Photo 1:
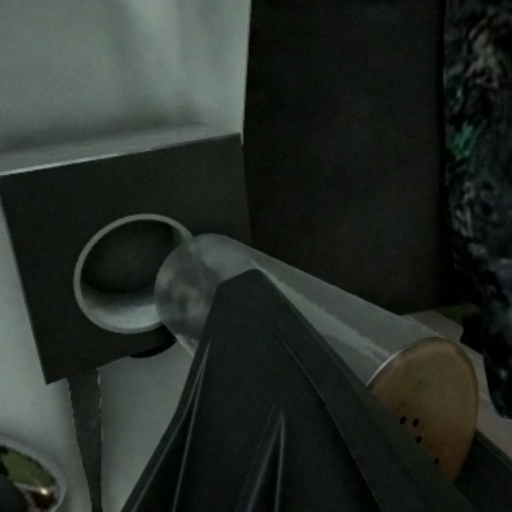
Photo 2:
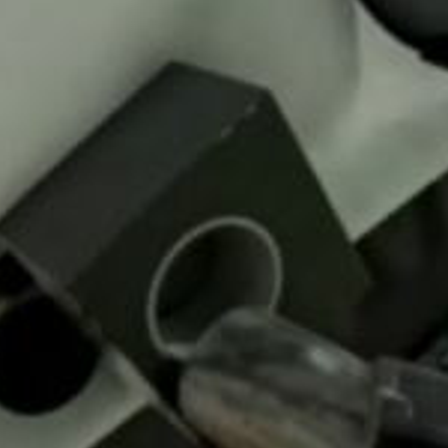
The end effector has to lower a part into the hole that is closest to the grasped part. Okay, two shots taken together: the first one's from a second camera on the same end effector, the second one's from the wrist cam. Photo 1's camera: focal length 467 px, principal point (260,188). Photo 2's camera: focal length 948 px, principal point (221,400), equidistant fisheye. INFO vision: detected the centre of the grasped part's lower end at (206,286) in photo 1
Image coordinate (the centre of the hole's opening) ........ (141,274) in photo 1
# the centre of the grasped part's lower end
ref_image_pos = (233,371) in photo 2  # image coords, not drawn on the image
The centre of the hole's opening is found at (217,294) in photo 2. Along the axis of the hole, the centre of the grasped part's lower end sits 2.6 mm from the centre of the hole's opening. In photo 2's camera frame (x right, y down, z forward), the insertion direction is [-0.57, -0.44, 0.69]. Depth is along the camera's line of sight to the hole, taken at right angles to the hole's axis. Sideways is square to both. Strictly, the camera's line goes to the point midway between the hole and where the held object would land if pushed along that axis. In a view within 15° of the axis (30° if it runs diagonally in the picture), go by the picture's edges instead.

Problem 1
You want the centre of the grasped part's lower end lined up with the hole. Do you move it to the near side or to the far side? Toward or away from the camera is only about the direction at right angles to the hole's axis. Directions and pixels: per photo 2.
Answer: near side
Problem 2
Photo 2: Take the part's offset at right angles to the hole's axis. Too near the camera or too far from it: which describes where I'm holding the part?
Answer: Too far from it.
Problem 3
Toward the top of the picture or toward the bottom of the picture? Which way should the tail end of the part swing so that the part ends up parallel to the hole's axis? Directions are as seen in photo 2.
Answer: down
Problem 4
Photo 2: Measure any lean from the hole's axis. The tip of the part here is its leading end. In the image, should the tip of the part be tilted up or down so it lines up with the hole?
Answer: up
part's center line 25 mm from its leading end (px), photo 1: (247,316)
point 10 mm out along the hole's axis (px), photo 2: (244,311)
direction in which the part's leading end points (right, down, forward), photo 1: [-0.51, -0.12, 0.85]
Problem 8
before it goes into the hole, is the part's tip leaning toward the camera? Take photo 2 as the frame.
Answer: yes
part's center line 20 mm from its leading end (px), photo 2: (295,408)
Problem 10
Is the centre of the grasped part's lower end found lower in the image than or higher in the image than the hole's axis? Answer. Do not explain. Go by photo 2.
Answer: lower
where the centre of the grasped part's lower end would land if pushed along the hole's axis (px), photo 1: (203,282)
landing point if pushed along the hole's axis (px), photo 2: (226,366)
